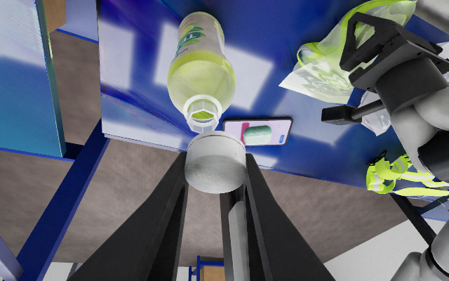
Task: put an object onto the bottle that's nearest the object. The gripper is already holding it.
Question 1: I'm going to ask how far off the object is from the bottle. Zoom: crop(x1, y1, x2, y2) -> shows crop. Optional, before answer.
crop(130, 10, 320, 200)
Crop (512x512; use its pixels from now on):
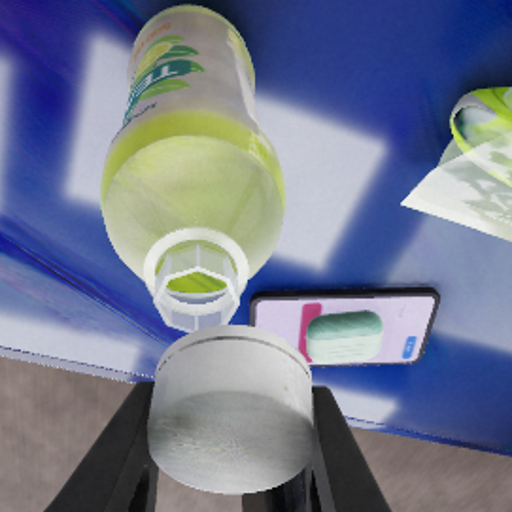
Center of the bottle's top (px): [196, 302]
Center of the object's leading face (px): [233, 384]
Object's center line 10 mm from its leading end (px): [232, 423]
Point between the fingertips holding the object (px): [233, 401]
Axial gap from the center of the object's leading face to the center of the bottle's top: 51.0 mm
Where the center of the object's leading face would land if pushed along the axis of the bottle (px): [224, 245]
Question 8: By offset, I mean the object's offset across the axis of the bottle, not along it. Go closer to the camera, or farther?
Farther.
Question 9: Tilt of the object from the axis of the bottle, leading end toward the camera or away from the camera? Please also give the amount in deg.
0°
